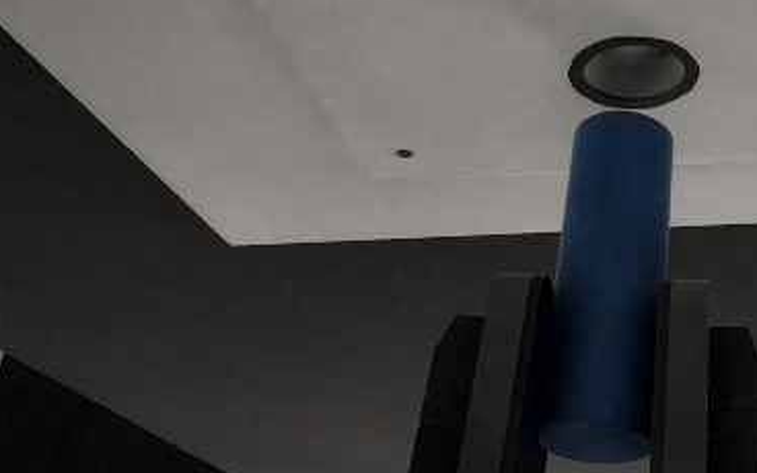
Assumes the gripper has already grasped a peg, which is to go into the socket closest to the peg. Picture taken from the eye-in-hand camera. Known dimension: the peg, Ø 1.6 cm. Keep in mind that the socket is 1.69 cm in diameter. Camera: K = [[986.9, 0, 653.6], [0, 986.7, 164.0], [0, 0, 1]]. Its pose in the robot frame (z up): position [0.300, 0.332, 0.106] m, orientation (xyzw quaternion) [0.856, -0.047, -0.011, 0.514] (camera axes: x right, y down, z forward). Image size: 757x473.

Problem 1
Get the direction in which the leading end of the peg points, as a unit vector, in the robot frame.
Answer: [0.07, -0.14, -0.99]

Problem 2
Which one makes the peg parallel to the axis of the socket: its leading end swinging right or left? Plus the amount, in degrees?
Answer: left, 5°

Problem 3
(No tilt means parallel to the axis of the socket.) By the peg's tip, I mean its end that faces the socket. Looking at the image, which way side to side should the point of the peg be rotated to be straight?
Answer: Left

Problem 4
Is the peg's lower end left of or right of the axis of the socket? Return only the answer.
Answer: left

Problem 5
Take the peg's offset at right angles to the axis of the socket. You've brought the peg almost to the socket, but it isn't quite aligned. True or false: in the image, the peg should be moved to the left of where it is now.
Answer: False

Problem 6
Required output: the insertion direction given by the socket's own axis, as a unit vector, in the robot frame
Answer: [0.00, 0.00, -1.00]

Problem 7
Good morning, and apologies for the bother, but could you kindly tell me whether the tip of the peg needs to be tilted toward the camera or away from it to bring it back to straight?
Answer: Toward

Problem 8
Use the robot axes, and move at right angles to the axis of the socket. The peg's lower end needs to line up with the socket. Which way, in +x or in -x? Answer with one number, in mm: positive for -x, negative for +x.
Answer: -1.8

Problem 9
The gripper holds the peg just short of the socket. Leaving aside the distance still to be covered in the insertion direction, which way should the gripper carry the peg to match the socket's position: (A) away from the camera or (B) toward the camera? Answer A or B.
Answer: A

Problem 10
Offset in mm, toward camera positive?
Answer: 1.7 mm

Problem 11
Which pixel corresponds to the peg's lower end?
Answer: (623, 139)

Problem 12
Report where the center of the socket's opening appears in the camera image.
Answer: (634, 75)

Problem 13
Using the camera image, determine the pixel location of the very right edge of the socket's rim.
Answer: (685, 74)

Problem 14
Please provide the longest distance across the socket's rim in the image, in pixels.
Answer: 102 px

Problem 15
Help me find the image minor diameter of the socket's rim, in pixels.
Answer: 56 px

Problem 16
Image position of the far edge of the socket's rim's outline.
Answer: (634, 102)

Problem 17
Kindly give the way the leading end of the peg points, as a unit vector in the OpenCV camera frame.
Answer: [0.06, -0.81, 0.58]

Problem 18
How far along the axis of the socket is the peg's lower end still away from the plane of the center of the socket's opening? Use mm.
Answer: 13.4 mm

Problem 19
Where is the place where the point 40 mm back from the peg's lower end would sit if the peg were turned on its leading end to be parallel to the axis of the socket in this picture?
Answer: (628, 387)
